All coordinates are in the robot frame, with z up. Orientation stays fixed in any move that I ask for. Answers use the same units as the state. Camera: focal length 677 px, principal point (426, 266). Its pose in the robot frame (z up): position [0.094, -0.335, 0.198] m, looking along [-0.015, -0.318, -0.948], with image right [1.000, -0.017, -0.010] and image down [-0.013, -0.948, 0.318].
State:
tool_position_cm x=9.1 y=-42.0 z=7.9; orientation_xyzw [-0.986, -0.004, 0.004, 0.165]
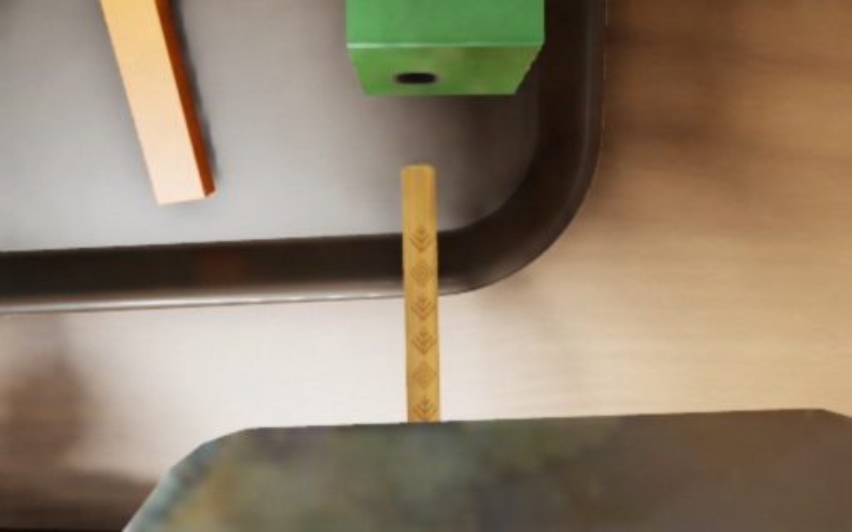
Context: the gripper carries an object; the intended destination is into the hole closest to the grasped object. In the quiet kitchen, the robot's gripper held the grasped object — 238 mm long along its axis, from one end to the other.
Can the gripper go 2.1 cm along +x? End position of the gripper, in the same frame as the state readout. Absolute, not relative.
x=11.2 y=-42.0 z=7.9
